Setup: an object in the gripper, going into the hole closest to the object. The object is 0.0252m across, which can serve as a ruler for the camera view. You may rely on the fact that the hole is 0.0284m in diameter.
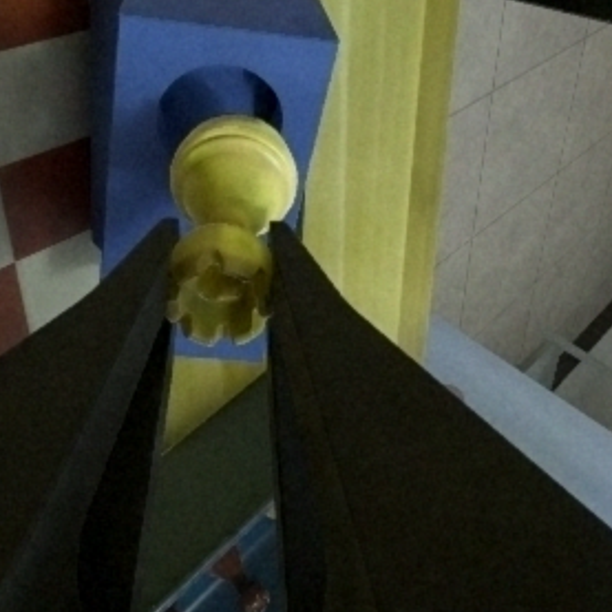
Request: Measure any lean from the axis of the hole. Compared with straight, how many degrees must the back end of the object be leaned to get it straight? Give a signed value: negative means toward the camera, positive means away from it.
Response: +4°
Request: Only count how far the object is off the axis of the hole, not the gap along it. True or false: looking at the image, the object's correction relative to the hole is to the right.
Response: False
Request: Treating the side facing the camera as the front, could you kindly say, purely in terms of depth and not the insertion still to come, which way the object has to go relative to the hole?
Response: Toward the front
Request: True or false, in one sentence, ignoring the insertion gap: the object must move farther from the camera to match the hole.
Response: False, it must not move farther from the camera.
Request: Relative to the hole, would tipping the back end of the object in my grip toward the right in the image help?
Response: Yes
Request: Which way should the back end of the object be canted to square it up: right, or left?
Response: It should be canted right.
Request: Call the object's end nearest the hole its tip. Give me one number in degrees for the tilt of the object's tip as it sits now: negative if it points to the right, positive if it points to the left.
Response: -6°
